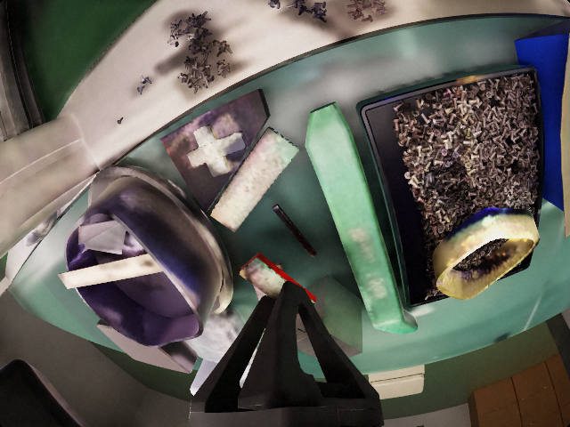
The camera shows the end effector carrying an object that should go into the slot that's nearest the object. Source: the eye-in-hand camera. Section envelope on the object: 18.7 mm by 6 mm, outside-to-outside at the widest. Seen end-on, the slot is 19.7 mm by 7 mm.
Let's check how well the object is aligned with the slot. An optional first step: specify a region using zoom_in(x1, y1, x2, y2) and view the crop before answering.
zoom_in(210, 200, 380, 370)
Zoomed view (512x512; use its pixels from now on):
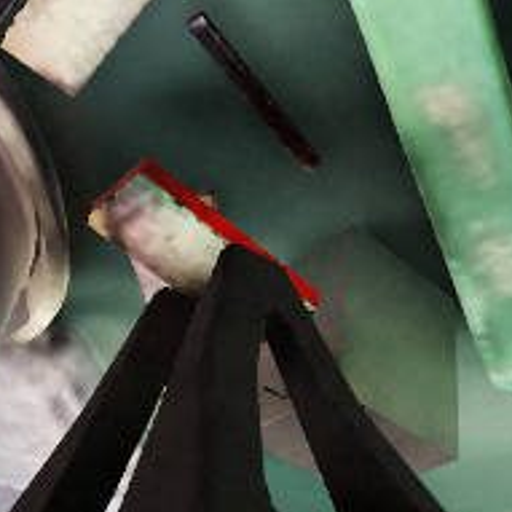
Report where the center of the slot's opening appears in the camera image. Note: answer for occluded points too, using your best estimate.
(290, 384)
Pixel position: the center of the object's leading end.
(287, 321)
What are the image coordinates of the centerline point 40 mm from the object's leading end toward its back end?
(142, 211)
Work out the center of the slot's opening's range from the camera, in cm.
16.6 cm
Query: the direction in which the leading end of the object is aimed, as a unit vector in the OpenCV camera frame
[0.73, 0.65, 0.21]
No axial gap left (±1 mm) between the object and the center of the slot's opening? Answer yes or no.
No
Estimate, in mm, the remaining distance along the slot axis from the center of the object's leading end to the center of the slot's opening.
11 mm
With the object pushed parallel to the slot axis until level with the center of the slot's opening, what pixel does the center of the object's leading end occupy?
(323, 344)
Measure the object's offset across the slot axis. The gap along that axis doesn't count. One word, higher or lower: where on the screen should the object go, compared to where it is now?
lower
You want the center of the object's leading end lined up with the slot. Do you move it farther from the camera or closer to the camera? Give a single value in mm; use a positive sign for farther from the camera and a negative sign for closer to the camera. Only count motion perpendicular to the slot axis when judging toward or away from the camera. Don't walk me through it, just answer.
2
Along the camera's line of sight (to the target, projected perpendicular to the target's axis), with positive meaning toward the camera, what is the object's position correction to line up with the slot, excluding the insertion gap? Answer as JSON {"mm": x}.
{"mm": -2}
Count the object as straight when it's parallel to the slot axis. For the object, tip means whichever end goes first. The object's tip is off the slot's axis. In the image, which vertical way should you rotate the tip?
Up
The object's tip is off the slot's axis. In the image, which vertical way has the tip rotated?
Down
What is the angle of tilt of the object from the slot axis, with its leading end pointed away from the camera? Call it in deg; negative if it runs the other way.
0.7
